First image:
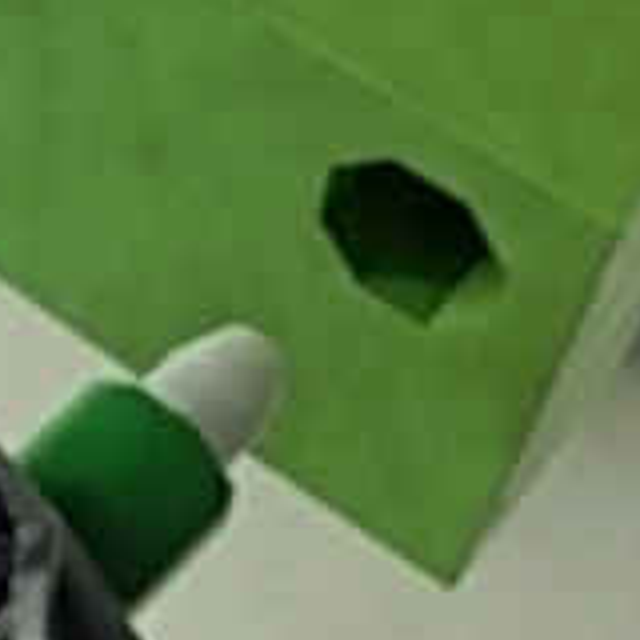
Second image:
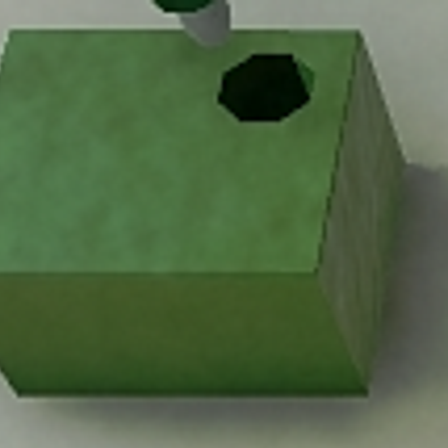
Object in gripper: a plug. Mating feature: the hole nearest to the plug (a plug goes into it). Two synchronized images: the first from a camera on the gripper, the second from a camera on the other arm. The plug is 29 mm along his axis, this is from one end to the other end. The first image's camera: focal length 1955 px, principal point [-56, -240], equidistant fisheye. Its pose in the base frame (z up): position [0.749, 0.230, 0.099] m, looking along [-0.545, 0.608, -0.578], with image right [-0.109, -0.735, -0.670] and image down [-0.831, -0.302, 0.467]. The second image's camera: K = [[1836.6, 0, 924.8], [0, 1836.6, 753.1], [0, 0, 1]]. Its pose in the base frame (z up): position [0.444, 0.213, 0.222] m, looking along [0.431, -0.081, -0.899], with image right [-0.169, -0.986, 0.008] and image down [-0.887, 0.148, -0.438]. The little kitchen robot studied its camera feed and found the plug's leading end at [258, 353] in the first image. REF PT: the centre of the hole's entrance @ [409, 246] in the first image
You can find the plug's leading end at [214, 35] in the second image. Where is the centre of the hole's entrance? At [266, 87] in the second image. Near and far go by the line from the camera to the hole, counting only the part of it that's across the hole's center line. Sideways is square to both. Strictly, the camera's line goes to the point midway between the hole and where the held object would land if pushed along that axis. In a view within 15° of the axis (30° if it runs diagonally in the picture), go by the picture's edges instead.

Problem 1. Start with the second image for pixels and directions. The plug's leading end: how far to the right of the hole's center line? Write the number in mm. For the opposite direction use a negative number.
-3.8
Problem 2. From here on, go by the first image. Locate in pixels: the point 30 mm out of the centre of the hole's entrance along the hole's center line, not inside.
[106, 578]
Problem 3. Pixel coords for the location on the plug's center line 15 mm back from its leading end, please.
[93, 516]
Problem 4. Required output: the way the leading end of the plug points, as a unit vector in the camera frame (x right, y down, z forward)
[0.70, -0.47, 0.54]
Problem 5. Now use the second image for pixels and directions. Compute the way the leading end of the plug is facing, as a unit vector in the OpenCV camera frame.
[0.03, 0.41, 0.91]
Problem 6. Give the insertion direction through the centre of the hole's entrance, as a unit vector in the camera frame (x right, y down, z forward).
[-0.01, 0.44, 0.90]
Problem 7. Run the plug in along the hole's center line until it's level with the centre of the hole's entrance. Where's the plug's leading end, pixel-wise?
[241, 98]
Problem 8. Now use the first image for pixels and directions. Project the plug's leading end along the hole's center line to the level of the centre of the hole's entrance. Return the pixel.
[362, 239]
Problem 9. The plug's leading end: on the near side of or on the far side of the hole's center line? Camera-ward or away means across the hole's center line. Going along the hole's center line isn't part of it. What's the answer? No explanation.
far side
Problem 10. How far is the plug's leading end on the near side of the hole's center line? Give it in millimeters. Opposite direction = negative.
-2.9
